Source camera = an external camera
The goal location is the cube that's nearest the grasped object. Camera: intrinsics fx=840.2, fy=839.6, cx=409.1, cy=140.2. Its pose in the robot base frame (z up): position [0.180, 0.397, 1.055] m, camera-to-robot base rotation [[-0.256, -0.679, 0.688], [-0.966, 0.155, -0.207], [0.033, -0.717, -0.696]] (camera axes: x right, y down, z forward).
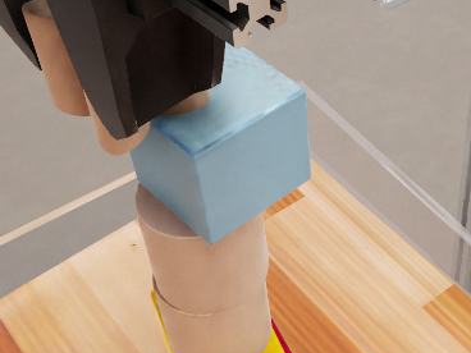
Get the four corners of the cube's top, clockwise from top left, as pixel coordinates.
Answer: (110, 89), (224, 30), (307, 88), (192, 158)
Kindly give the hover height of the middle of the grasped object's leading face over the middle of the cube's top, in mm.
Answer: 0.6 mm
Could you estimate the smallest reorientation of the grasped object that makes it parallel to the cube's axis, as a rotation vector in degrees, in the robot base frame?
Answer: [-1, 1, 0]
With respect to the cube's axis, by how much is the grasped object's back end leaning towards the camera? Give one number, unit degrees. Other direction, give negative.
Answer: +1
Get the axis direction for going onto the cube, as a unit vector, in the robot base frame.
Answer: [0.00, 0.00, -1.00]
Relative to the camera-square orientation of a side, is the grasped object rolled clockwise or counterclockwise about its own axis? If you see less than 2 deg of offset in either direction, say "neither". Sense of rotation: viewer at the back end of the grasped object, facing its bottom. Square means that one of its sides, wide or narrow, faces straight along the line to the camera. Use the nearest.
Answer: counterclockwise
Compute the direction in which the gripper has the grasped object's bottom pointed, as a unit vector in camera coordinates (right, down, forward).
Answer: [-0.05, 0.71, 0.70]
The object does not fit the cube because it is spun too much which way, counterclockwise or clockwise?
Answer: counterclockwise
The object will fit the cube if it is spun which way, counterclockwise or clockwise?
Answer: clockwise
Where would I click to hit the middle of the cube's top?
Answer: (209, 89)
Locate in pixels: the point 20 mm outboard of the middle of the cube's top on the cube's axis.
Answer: (196, 13)
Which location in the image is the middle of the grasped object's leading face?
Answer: (132, 99)
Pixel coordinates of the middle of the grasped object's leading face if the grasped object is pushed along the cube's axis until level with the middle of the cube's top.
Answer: (132, 101)
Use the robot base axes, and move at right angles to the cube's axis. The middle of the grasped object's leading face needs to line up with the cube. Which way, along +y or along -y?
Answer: -y
